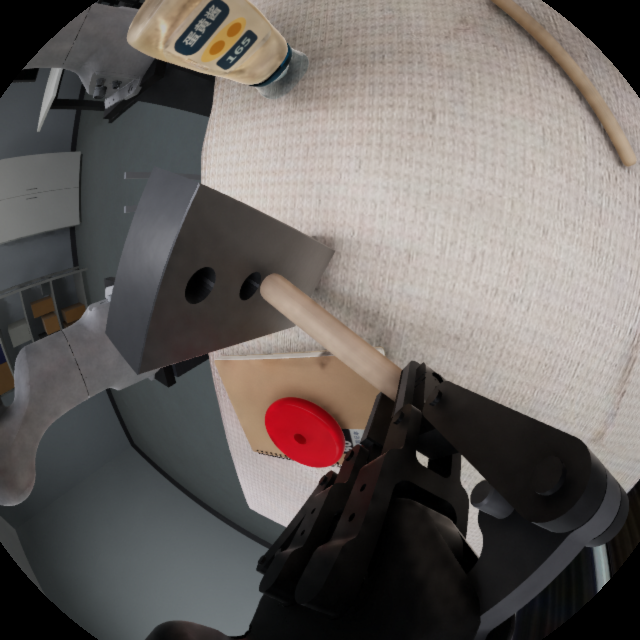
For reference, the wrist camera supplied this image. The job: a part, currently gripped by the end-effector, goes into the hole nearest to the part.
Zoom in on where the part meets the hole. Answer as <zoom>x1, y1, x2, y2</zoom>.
<zoom>230, 230, 400, 400</zoom>
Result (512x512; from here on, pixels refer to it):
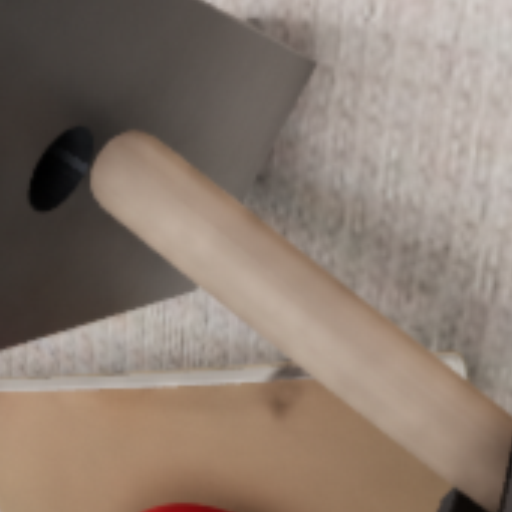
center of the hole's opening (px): [61, 169]
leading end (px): [108, 155]
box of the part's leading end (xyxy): [83, 125, 132, 185]
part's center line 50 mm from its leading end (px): [342, 333]
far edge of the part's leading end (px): [119, 163]
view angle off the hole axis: 61°
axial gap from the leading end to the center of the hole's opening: 3.1 mm
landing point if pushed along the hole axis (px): [95, 147]
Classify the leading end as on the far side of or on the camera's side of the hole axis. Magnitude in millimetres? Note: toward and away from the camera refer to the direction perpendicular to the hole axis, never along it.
far side, 6.0 mm
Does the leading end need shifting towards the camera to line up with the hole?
yes
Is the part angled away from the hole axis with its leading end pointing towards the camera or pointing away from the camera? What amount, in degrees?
towards, 5°
